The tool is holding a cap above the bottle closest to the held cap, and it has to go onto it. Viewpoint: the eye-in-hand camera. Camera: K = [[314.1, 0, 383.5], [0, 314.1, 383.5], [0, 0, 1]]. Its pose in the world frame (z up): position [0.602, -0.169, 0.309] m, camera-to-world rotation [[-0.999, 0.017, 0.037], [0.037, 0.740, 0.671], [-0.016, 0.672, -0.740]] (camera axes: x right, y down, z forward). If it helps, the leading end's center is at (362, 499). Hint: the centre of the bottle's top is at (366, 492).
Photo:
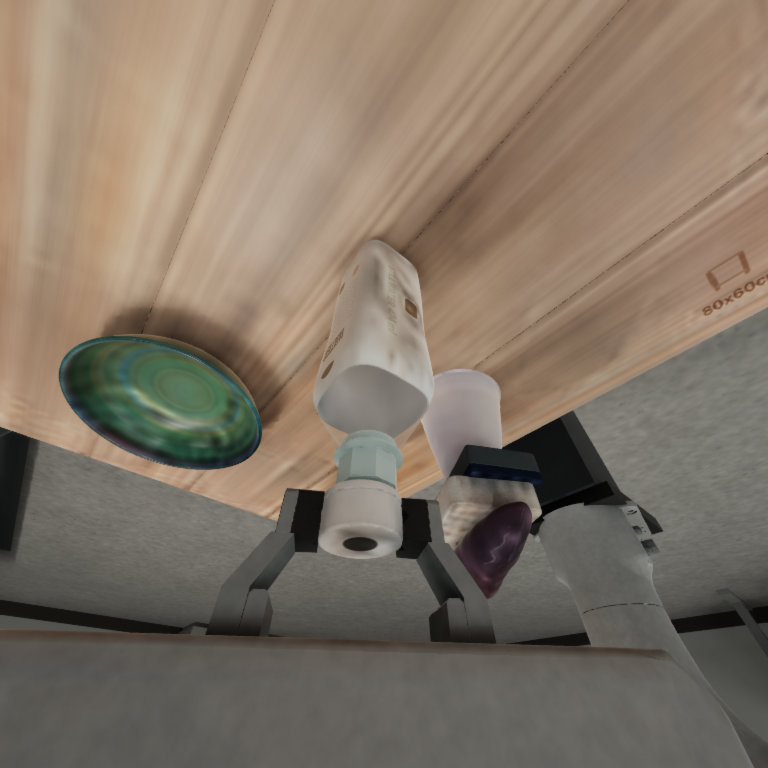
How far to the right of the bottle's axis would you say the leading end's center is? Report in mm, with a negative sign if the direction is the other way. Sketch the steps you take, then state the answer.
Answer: Leading end at (362, 499), bottle at (366, 492)
Gap along the axis ≈ 3.3 mm
Pushed straight on, it lands at (363, 492)
Its miss has a component of 3.7 px left
Scale that way ≈ 2.41 px/mm
Offset = 3.7 / 2.41 = 1.5 mm
Final answer: -1.5
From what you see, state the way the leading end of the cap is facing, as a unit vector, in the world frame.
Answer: [0.02, 0.00, -1.00]
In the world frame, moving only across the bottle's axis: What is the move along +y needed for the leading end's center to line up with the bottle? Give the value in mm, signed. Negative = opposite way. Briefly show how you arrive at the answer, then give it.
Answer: Move right ≈ 1.5 mm, along [-0.99, 0.11, 0.00]
Move to the far side ≈ 0.0 mm, along [0.11, 0.99, 0.00]
y: 1.5 × 0.11 + 0.0 × 0.99 = 0.2 mm
Final answer: +0.2
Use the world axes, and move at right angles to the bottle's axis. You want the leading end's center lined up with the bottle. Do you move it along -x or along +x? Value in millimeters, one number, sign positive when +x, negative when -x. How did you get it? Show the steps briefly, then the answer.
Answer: Move right ≈ 1.5 mm, along [-0.99, 0.11, 0.00]
Move to the far side ≈ 0.0 mm, along [0.11, 0.99, 0.00]
x: 1.5 × -0.99 + 0.0 × 0.11 = -1.5 mm
Final answer: -1.5
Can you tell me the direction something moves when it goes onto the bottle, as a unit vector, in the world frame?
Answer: [0.00, 0.00, -1.00]
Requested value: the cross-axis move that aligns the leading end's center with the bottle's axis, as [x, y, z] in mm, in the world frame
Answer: [-1.5, 0.1, 0.0]
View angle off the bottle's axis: 61°
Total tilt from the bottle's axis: 1°
